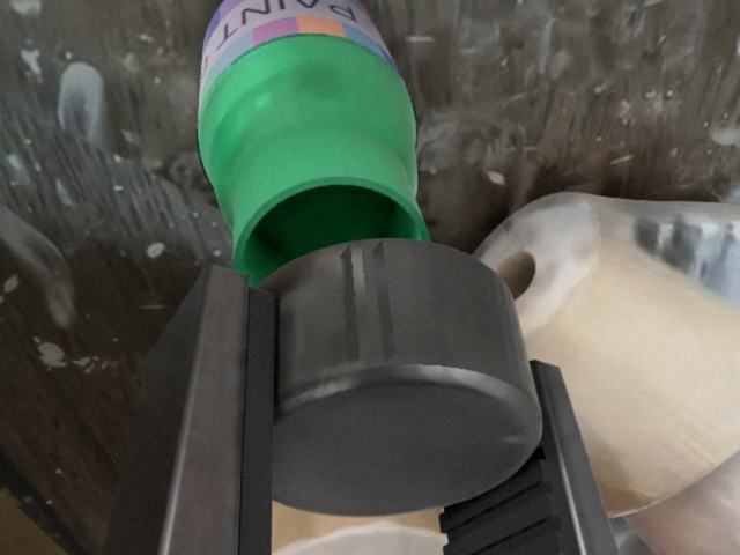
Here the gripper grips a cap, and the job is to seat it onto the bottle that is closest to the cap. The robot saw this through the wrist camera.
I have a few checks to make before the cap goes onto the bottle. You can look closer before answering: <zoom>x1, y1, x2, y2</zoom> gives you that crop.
<zoom>160, 60, 610, 510</zoom>
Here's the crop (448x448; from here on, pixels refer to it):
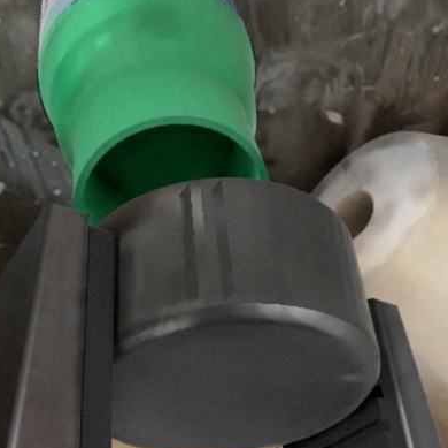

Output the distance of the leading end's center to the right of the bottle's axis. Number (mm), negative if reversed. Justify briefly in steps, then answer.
Leading end at (215, 272), bottle at (173, 202)
Gap along the axis ≈ 14.1 mm
Pushed straight on, it lands at (199, 207)
Its miss has a component of 23.9 px to the right
Scale that way ≈ 6.98 px/mm
Offset = 23.9 / 6.98 = 3.4 mm
Answer: 3.4

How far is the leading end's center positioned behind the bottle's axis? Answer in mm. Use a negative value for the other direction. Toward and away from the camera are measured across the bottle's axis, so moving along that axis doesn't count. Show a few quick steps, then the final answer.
Leading end at (215, 272), bottle at (173, 202)
Gap along the axis ≈ 14.1 mm
Pushed straight on, it lands at (199, 207)
Its miss has a component of 9.9 px away from the viewer
Scale that way ≈ 5.59 px/mm
Offset = 9.9 / 5.59 = 1.8 mm
Answer: 1.8

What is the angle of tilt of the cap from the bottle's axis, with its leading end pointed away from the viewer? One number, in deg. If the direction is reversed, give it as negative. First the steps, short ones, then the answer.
If it were straight, the cap would be seen about 43° from end-on
It's seen about 54° from end-on
Its tail end leans 54 - 43 = 11° away from the viewer, so its leading end points toward the viewer
Answer: -11
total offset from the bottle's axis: 3.8 mm
